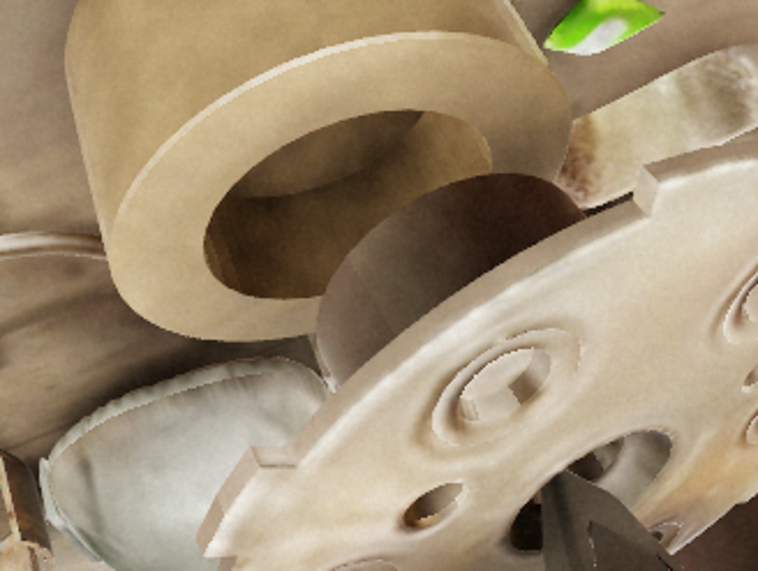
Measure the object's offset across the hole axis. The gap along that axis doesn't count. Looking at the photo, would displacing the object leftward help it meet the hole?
Yes
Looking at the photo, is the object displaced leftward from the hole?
No
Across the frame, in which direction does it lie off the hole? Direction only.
right
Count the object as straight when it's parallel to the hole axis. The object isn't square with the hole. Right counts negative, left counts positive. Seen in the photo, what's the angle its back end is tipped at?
-8°
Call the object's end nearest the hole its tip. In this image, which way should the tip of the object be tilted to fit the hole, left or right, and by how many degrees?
Right, 8 degrees
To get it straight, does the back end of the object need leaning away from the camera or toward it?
Away from the camera
